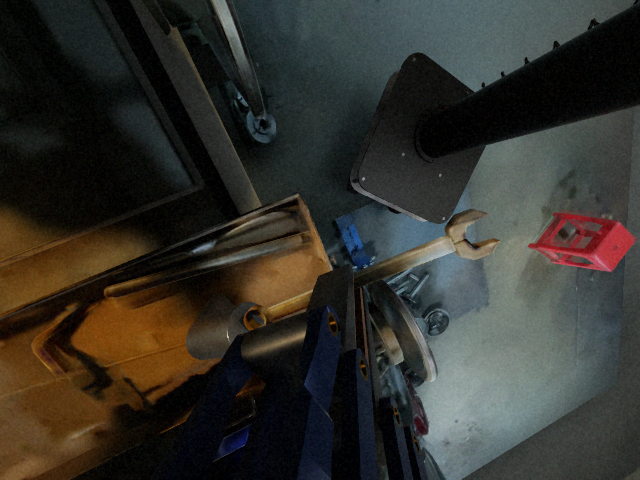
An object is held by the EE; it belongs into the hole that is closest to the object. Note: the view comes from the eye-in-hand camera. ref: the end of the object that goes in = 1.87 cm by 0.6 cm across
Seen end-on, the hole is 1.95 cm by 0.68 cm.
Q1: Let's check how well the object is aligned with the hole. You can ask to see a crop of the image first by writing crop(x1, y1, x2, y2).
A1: crop(210, 250, 350, 390)
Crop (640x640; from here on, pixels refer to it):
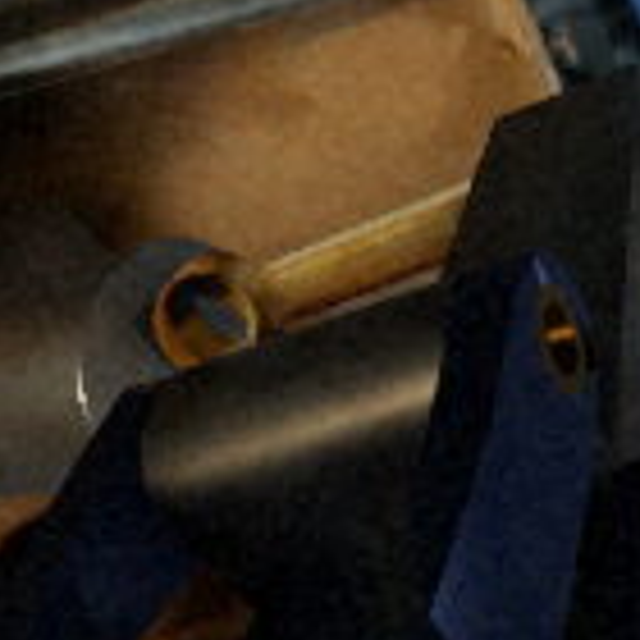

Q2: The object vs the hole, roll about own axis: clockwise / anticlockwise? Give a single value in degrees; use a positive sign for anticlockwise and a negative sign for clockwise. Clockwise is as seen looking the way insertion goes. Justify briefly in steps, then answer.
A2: Across its leading end, its midline runs from (156, 309) to (191, 364)
Matched to the hole, that would run from (153, 313) to (194, 360)
So it's rolled about 9° clockwise
So: -9

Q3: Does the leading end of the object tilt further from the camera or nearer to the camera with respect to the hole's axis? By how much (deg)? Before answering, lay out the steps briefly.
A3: If it were straight, the object would be seen about 38° from end-on
It's seen about 47° from end-on
Its tail end leans 47 - 38 = 9° further from the camera, so its leading end points nearer to the camera
So: nearer, 9°

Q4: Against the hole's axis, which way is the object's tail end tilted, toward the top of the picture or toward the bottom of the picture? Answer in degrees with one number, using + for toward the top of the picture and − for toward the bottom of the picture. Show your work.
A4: Leading end at (174, 337)
50 mm back along its center line: (445, 227)
If it were straight, that would be at (426, 277)
The difference has a component of 45.6 px toward the top of the picture
At about 7.8 px/mm, that's 45.6 / 7.8 = 5.8 mm
Its tail end leans asin(5.8 / 50) = 7° that way, so its leading end points toward the bottom of the picture
So: 7

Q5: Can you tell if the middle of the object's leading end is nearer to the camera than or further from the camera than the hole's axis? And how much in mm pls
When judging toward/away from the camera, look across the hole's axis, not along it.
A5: nearer, 6.2 mm

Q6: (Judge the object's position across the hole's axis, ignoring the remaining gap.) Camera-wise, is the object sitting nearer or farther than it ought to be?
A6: nearer

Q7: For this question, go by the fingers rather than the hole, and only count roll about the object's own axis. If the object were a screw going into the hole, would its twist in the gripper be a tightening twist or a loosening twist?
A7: It would be a tightening twist of 10 degrees.

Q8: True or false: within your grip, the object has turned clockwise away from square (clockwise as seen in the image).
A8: True
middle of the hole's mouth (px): (181, 349)
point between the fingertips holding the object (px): (601, 169)
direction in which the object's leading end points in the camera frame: [-0.86, 0.43, 0.28]
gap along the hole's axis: 6.5 mm
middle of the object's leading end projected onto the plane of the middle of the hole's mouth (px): (147, 343)
